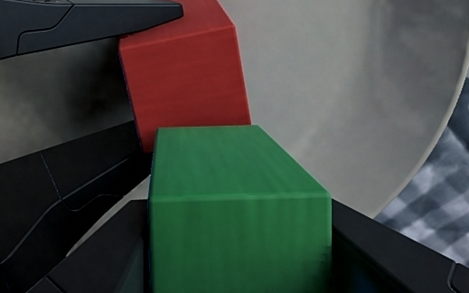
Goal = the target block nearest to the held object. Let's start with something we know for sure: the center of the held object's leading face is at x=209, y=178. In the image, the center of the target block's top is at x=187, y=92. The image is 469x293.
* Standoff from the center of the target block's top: 11 mm
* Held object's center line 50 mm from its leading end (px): x=229, y=244
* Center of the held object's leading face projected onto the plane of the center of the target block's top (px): x=204, y=159
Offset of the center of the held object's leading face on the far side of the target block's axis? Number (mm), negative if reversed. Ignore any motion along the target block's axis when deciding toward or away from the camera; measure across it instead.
21
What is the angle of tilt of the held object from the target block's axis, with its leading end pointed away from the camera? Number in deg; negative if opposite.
16
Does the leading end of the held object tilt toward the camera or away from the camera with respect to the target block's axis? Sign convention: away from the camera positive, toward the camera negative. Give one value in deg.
16
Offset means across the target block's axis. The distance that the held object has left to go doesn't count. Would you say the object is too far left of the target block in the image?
No
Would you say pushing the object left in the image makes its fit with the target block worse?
No
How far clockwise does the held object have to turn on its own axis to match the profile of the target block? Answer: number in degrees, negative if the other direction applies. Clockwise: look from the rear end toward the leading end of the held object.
-10
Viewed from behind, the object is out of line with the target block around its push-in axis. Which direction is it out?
Clockwise
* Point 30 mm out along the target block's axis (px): x=197, y=140
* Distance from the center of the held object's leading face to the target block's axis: 21 mm
